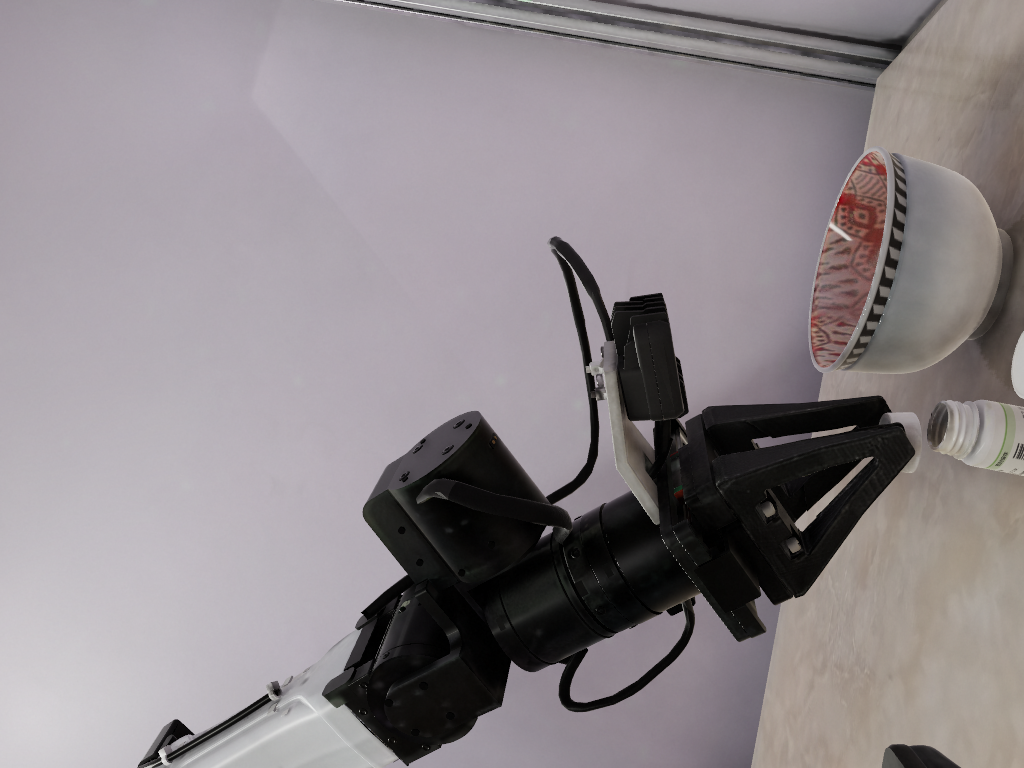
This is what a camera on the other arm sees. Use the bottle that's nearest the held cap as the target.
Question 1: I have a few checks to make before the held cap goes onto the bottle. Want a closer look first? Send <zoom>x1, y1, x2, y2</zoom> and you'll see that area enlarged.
<zoom>850, 360, 1010, 520</zoom>
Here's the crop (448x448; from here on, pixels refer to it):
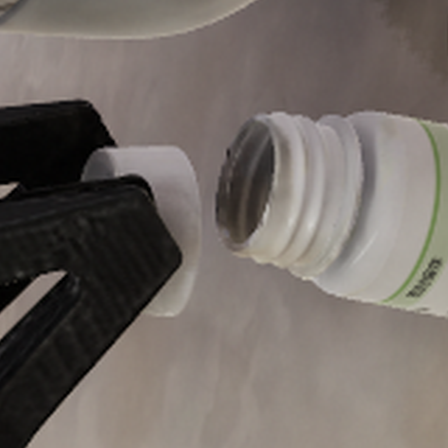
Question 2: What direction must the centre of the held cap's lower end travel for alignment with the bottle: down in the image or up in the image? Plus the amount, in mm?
Up, 9.3 mm
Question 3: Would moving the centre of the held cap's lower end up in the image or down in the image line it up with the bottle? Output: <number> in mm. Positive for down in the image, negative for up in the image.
-9.3
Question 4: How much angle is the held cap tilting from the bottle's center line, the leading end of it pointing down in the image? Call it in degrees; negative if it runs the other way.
-9
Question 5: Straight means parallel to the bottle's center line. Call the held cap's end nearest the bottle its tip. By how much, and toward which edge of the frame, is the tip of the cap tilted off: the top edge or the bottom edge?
9° toward the top edge
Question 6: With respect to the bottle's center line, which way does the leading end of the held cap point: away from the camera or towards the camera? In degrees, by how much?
Towards, 3°
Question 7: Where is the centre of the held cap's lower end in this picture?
x=173, y=231
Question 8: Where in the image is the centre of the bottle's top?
x=245, y=183
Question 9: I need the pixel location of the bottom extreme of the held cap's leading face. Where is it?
x=170, y=315
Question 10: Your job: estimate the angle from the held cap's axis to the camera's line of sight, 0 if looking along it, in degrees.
73°
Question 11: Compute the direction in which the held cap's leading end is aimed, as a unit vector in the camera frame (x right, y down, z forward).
[0.99, 0.03, -0.12]
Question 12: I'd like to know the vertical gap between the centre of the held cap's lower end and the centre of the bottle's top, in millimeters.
9.4 mm
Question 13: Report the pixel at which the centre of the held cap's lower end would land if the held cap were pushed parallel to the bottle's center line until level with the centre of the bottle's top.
x=235, y=243
